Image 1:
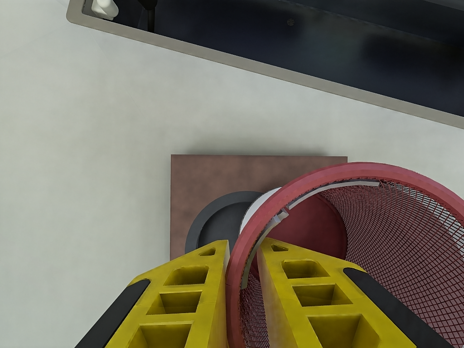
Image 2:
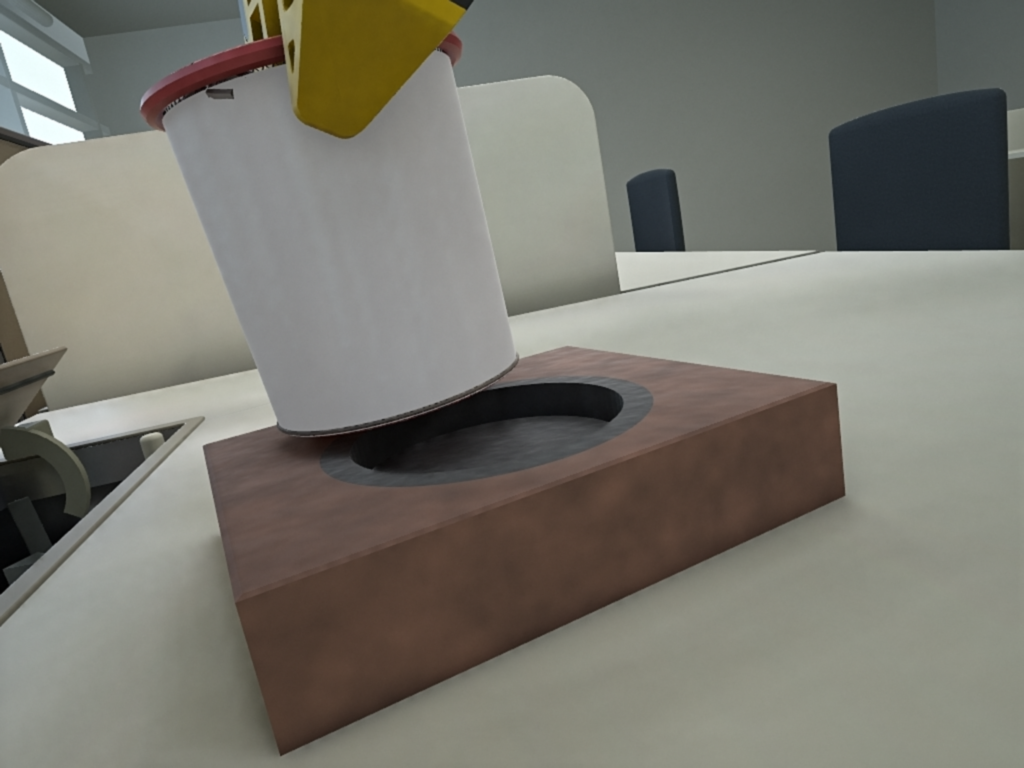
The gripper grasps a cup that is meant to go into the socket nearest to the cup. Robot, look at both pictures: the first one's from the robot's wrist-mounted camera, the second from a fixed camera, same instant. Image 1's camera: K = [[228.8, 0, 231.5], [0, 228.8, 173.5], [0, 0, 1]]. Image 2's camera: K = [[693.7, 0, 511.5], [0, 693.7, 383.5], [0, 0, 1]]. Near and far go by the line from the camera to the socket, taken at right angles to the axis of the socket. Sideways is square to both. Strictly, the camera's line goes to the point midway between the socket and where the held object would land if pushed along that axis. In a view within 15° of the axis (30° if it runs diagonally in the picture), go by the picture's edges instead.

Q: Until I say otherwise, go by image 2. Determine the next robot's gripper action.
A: Swing the cup's tail end 4 degrees right, pivoting on its leading end. Shift the cup 24 mm right and 27 mm toward the camera. Then slide it straight in.
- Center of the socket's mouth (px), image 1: (247, 253)
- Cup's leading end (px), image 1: (292, 239)
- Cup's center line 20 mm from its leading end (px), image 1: (300, 246)
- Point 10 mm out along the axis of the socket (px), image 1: (247, 258)
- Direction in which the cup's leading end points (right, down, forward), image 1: [0.02, 0.06, 1.00]
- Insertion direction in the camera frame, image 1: [0.02, -0.01, 1.00]
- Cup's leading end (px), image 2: (401, 391)
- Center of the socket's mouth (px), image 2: (486, 420)
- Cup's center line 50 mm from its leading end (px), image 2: (356, 240)
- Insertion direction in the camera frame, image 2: [0.18, 0.96, 0.22]
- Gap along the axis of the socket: 8 mm
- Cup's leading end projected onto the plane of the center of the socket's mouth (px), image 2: (407, 415)
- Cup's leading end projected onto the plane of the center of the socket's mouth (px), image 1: (290, 236)
